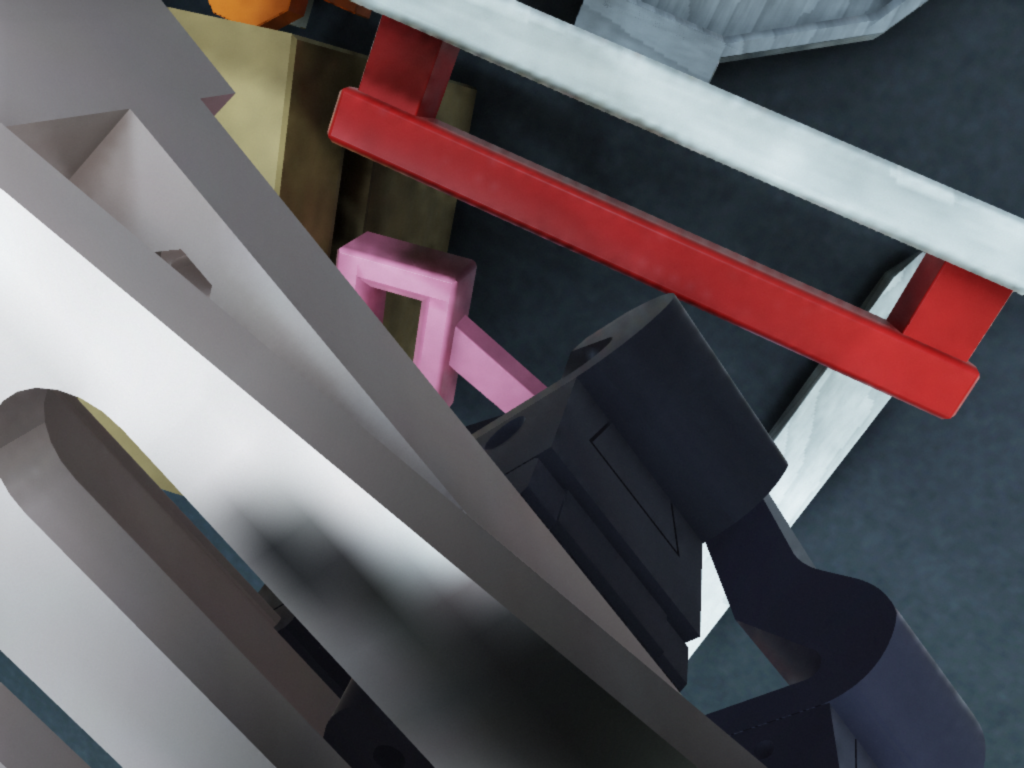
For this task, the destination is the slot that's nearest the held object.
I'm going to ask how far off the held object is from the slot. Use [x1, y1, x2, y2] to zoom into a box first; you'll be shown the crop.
[120, 0, 640, 520]
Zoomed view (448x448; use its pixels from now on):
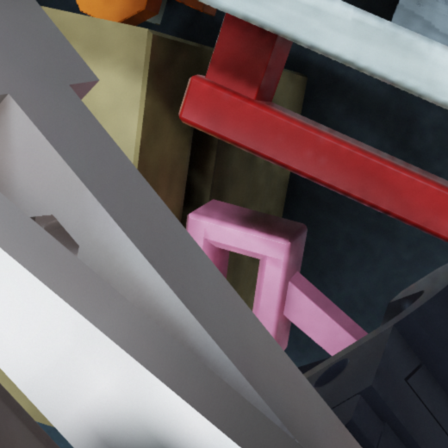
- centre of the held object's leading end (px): [192, 271]
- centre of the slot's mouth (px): [196, 200]
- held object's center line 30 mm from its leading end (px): [326, 309]
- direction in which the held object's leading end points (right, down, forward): [-0.95, -0.28, 0.14]
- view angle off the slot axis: 67.4°
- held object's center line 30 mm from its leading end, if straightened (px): [326, 307]
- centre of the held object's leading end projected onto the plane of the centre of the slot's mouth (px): [184, 269]

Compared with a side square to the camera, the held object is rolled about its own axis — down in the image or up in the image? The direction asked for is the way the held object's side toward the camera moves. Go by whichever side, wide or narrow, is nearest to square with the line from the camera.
down

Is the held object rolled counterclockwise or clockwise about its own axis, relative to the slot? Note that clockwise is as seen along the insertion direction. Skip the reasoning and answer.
counterclockwise

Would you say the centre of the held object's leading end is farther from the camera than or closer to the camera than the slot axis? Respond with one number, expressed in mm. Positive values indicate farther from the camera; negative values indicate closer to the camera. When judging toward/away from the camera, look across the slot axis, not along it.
2.4

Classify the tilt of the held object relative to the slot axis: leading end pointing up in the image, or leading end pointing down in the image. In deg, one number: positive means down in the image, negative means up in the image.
-0.8

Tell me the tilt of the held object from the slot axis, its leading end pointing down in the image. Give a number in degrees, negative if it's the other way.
-0.8

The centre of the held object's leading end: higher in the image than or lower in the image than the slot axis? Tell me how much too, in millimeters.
lower, 14.5 mm
